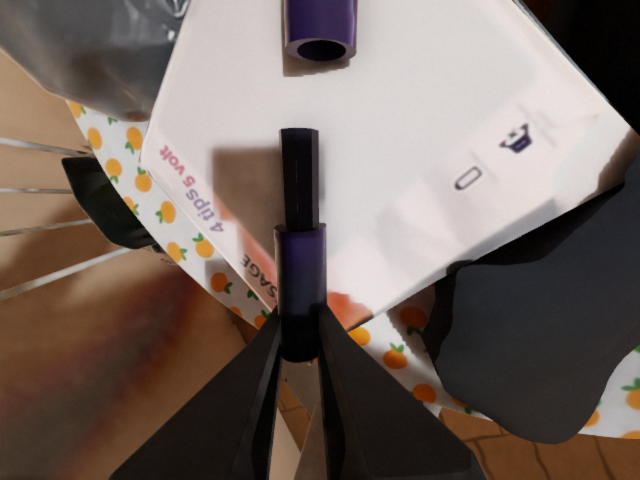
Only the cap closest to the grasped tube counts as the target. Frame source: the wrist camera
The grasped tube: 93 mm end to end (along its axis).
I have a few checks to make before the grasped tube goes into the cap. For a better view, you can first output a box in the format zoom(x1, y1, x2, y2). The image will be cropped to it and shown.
zoom(170, 0, 460, 290)
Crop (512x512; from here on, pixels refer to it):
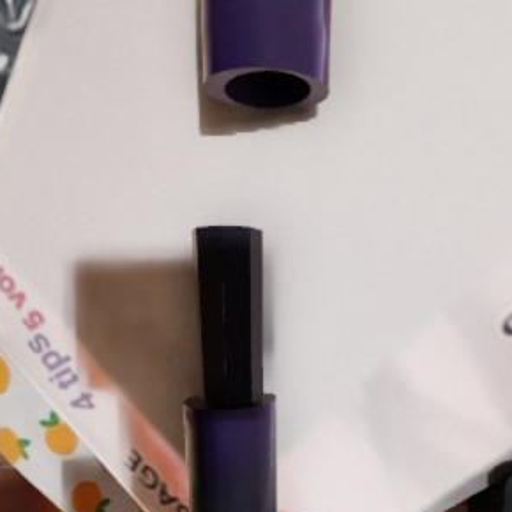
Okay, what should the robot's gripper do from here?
Move the grasped tube 8 mm to the right and 4 mm nearer to the camera. Then slide it straight in.
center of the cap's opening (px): [267, 90]
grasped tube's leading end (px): [226, 230]
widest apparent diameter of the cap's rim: 86 px
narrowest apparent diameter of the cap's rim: 38 px
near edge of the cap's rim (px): [269, 69]
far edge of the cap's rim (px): [265, 107]
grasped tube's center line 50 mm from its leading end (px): [232, 467]
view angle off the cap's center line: 70°
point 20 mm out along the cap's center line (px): [267, 223]
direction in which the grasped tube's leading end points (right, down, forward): [0.00, -0.95, -0.31]
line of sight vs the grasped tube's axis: 83°
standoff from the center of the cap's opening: 21 mm
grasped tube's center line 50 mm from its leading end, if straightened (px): [233, 464]
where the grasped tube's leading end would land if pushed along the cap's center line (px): [223, 99]
